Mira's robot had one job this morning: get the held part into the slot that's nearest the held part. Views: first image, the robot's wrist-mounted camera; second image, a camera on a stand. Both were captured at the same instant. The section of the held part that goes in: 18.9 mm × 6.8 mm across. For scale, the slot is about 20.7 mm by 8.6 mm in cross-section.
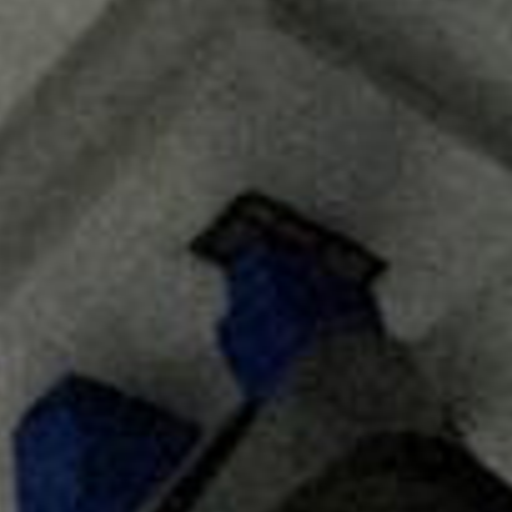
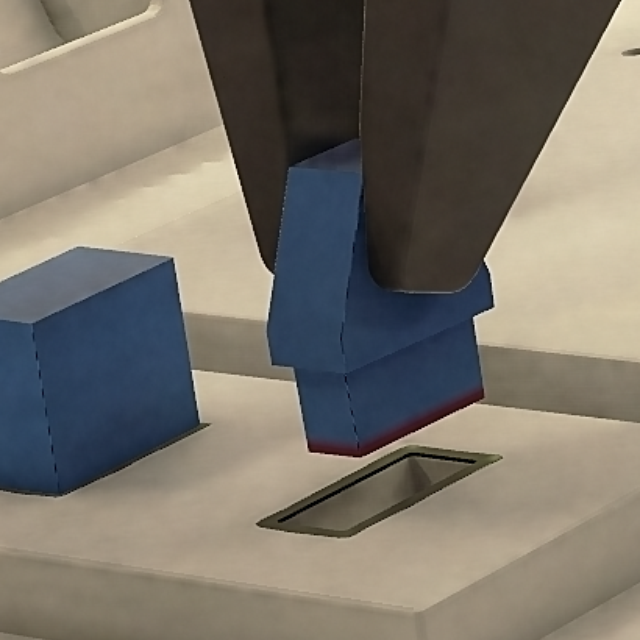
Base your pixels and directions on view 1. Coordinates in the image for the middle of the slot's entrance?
(291, 256)
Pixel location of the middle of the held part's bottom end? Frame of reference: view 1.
(300, 277)
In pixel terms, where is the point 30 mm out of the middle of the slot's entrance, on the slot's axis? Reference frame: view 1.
(343, 452)
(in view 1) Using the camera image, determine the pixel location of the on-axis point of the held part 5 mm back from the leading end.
(307, 309)
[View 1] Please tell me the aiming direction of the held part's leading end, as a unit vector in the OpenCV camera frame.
[-0.18, -0.68, 0.71]
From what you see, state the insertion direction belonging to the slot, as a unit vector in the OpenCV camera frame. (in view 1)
[-0.19, -0.67, 0.71]
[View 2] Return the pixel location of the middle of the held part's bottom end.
(396, 425)
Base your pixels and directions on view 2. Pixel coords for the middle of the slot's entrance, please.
(377, 490)
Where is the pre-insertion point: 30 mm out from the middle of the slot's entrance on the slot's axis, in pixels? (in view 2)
(337, 185)
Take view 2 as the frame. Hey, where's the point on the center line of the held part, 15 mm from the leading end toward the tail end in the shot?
(374, 272)
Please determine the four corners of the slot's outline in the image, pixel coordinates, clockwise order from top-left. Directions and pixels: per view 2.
(272, 522), (410, 451), (480, 460), (343, 532)
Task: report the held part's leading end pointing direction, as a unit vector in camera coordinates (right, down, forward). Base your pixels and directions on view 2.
[0.13, 0.96, 0.24]
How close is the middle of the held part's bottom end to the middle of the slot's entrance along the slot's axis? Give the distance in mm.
6 mm
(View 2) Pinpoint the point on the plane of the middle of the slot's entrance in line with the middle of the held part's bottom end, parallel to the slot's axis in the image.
(404, 486)
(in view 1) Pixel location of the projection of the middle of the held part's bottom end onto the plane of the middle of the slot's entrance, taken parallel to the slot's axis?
(290, 241)
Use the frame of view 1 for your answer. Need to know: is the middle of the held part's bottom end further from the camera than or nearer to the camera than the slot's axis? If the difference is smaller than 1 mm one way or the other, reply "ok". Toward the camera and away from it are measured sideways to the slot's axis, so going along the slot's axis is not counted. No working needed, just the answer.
nearer
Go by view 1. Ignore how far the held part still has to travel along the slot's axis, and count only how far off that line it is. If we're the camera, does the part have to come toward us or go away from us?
away from us
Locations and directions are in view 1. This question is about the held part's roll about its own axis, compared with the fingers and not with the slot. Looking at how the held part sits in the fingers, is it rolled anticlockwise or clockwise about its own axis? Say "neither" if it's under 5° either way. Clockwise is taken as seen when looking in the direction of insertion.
neither
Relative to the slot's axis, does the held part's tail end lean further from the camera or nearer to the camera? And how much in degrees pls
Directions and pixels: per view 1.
0°
